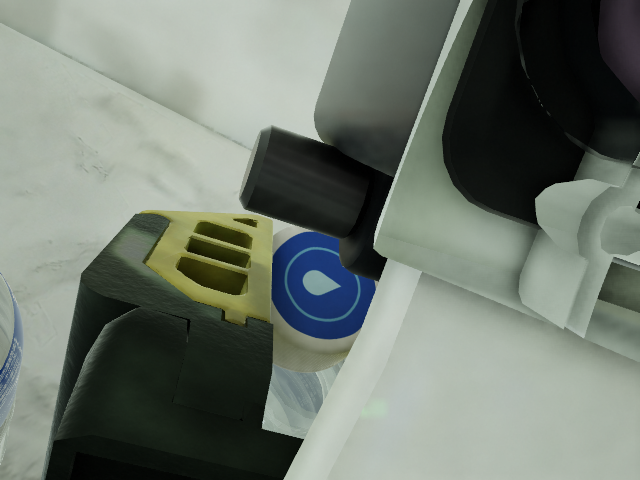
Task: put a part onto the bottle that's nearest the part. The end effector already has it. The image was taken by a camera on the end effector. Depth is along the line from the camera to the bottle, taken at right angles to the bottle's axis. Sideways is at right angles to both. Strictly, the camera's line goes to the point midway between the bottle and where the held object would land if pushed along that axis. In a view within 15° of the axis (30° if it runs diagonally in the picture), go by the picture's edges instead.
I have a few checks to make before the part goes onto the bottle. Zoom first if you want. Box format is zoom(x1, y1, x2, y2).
zoom(130, 180, 430, 480)
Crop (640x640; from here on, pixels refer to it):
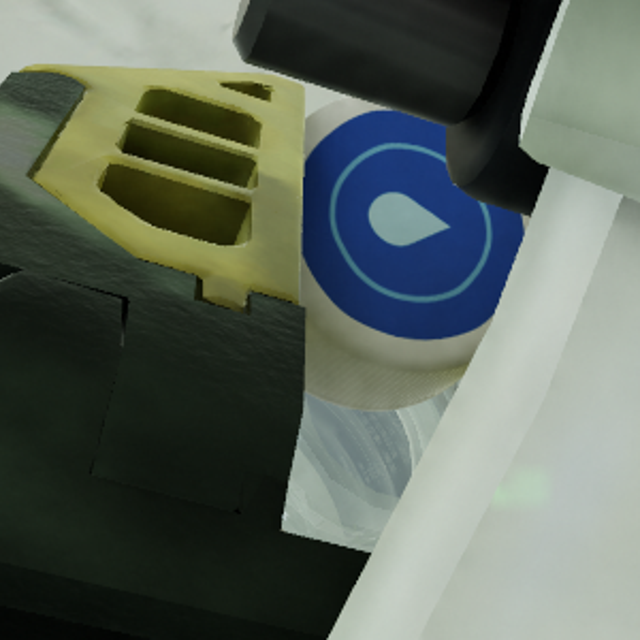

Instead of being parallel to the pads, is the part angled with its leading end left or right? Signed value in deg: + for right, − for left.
-1.2

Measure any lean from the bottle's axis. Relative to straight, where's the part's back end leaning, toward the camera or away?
It's leaning toward the camera.

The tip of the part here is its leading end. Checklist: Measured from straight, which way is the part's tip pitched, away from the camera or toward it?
The tip is pitched 7.2° away from the camera.
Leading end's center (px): (364, 271)
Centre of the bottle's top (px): (403, 394)
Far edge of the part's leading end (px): (456, 194)
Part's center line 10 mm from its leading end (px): (394, 239)
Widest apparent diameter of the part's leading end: 283 px
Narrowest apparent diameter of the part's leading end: 253 px
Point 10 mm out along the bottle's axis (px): (445, 362)
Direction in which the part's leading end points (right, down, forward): [-0.34, 0.42, 0.84]
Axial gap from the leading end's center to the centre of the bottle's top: 3.6 mm
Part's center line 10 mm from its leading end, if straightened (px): (403, 233)
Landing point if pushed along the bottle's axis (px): (351, 284)
